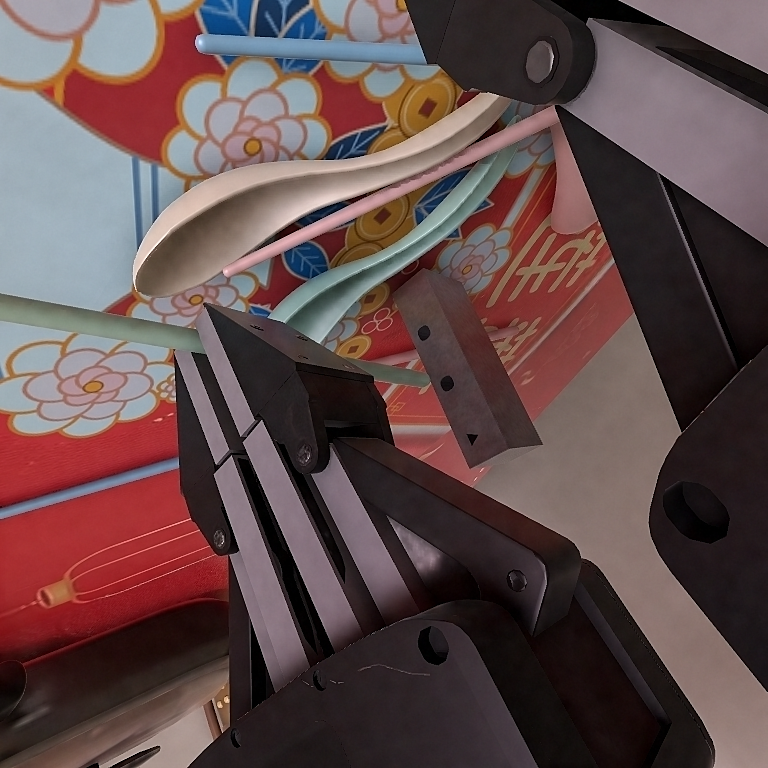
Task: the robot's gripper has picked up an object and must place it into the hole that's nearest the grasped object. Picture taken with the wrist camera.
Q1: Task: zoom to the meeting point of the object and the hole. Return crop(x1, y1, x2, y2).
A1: crop(390, 350, 500, 460)
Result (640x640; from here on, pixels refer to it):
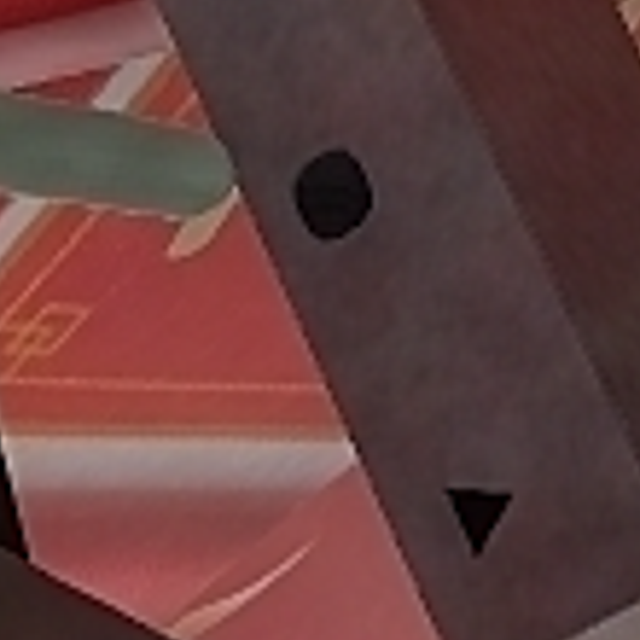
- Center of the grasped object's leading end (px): (209, 177)
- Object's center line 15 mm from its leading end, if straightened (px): (84, 167)
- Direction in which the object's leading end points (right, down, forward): [0.61, 0.09, 0.79]
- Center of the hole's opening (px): (332, 195)
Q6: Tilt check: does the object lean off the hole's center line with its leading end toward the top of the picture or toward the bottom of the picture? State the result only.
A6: Down
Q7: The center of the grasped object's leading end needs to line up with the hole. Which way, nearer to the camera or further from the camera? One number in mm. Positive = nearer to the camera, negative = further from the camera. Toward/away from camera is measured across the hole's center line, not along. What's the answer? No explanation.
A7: -3
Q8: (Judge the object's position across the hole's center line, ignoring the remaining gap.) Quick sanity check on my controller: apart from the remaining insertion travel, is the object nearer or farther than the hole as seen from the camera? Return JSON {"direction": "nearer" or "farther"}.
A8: {"direction": "nearer"}
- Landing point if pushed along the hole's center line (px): (364, 190)
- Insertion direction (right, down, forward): [0.63, 0.04, 0.78]
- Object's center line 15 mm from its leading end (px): (89, 156)
